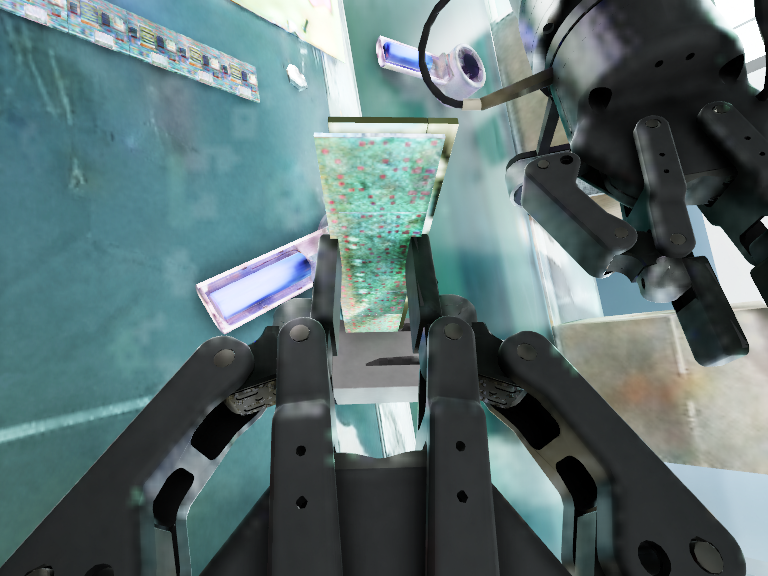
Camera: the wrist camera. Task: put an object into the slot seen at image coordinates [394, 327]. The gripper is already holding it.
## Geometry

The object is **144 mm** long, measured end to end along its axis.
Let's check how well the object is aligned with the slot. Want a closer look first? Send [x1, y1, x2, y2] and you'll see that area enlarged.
[310, 190, 490, 370]
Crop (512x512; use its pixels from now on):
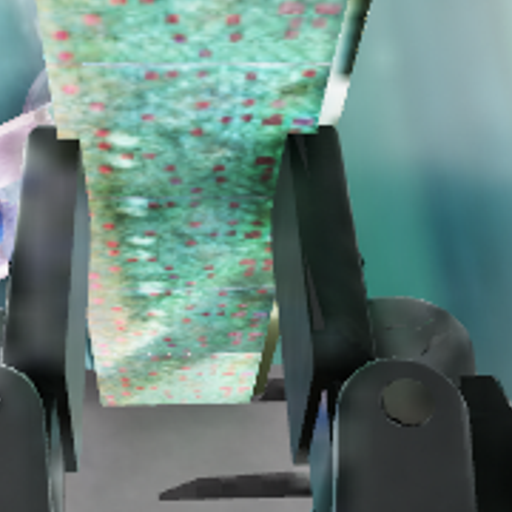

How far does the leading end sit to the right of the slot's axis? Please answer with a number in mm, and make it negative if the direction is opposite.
-11.6

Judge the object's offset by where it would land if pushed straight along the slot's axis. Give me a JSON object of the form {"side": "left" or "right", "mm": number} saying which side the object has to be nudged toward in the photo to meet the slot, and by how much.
{"side": "right", "mm": 11.6}

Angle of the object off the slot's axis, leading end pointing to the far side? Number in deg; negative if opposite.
1.1

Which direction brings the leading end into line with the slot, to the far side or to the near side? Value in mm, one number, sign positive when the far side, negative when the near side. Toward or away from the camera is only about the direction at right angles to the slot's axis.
2.7

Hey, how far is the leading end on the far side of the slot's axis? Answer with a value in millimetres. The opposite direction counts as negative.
-2.7
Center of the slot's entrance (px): (239, 390)
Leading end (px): (182, 395)
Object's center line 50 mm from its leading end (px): (188, 295)
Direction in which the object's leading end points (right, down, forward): [-0.04, 0.43, 0.90]
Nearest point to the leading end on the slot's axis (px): (239, 390)
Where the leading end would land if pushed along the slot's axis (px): (182, 395)
